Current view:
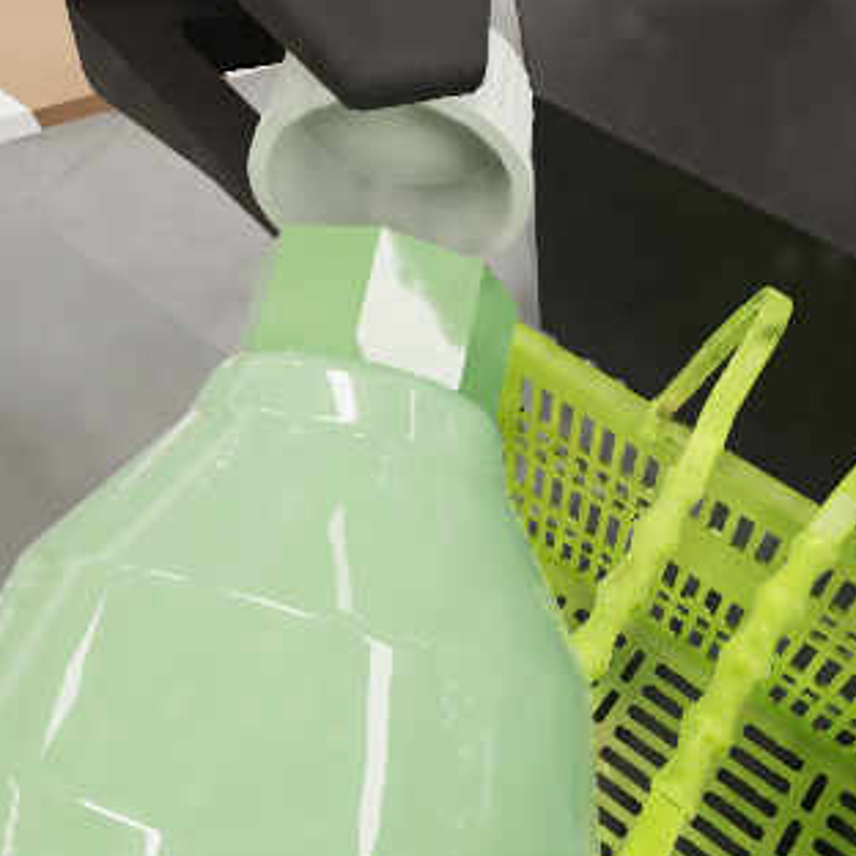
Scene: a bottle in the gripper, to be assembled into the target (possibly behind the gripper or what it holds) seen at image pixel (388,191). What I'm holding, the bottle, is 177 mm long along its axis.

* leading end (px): [388, 280]
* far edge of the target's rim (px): [376, 265]
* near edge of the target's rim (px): [403, 99]
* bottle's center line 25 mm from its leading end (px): [331, 520]
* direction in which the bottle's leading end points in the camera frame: [0.22, -0.93, 0.30]

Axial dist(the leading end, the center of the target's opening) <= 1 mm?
no
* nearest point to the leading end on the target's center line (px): [370, 293]
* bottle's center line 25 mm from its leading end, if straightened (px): [351, 505]
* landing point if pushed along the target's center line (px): [406, 176]

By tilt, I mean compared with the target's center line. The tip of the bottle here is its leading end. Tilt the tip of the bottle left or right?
Left

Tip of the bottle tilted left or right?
Right

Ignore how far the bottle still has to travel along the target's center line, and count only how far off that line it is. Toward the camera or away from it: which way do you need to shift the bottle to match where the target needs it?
Away

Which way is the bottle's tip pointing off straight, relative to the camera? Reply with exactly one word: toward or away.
toward

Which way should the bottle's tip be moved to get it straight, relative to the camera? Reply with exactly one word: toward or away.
away
